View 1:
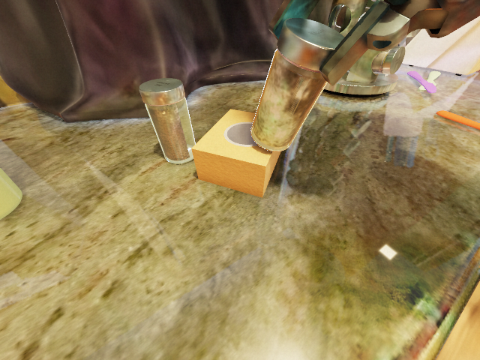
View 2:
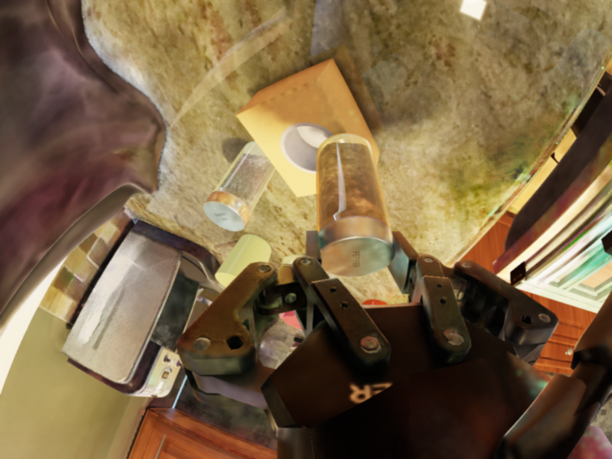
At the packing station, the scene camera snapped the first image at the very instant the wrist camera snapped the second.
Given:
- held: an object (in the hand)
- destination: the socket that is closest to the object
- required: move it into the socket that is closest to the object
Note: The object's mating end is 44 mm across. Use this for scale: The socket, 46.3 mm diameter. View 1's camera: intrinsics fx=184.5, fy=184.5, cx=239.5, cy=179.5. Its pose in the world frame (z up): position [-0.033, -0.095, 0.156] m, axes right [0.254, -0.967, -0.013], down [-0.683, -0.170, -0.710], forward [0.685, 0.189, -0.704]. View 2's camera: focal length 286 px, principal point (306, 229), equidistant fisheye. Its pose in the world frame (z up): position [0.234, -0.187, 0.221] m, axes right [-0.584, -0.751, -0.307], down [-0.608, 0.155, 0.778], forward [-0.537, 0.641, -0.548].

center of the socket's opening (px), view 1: (247, 133)
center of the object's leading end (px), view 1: (270, 136)
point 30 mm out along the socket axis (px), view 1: (247, 107)
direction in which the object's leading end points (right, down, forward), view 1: [-0.19, 0.53, 0.83]
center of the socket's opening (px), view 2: (310, 149)
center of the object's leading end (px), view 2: (344, 154)
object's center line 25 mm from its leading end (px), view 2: (347, 177)
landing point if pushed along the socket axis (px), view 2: (346, 150)
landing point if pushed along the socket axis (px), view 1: (269, 142)

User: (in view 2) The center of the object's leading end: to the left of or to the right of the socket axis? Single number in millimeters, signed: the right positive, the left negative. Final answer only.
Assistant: 26.1

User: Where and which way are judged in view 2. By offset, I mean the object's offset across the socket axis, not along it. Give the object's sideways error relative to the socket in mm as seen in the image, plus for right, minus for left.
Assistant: +26.1 mm

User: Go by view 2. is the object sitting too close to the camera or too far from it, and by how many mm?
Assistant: too close to the camera, 14.8 mm

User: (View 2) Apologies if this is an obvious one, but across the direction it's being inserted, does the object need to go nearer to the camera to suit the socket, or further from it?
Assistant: further

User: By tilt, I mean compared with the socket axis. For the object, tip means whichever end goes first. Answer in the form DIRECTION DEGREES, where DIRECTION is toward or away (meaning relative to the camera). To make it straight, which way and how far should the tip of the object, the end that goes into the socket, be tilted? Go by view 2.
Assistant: toward 6.0

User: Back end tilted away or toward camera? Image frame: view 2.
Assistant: toward

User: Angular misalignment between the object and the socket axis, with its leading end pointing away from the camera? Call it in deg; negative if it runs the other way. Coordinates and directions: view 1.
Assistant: 11.4

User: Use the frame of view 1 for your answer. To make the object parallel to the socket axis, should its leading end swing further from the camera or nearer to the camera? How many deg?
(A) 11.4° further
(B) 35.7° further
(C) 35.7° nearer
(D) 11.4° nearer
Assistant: D

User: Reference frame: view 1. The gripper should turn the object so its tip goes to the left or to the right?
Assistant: So the tip goes to the right.

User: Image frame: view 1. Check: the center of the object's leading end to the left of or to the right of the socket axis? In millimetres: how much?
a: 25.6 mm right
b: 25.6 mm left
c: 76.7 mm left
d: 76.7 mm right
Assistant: a

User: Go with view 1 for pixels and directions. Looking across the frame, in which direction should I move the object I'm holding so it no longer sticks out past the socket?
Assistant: To the left.
